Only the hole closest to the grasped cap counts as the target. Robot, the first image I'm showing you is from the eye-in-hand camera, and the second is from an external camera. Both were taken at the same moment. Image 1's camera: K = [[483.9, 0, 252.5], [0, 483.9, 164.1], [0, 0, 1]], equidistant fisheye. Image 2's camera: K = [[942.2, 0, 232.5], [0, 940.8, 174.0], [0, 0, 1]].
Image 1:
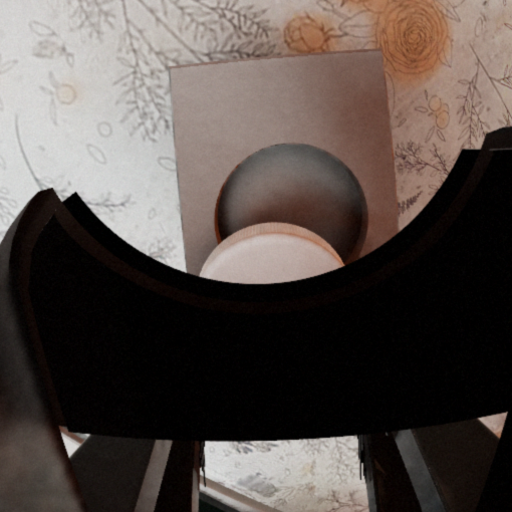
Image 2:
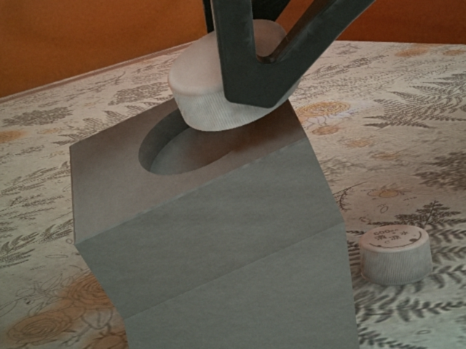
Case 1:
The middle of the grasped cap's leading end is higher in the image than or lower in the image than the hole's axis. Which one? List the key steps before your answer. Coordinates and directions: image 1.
Leading end at [273, 298], hole at [291, 220]
Gap along the axis ≈ 10.1 mm
Pushed straight in, it lands at [273, 288]
Its miss has a component of 67.9 px down in the image
Scale that way ≈ 3.6 px/mm
Offset = 67.9 / 3.6 = 18.9 mm
So: Lower
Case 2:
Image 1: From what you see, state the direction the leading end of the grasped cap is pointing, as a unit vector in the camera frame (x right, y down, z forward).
[0.02, -0.01, 1.00]
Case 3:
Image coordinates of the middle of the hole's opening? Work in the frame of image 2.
[197, 131]
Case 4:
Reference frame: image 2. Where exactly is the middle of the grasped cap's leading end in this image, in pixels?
[242, 91]
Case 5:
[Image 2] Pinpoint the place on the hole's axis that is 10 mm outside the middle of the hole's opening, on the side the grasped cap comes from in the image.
[185, 107]
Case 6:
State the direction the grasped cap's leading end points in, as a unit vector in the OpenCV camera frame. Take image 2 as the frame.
[0.38, 0.76, 0.53]
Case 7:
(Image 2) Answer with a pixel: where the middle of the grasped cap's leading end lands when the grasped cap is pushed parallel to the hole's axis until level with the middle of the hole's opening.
[254, 117]
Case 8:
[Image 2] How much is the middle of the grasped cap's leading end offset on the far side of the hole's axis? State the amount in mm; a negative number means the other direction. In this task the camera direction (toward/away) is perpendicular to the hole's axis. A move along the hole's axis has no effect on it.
-7.7
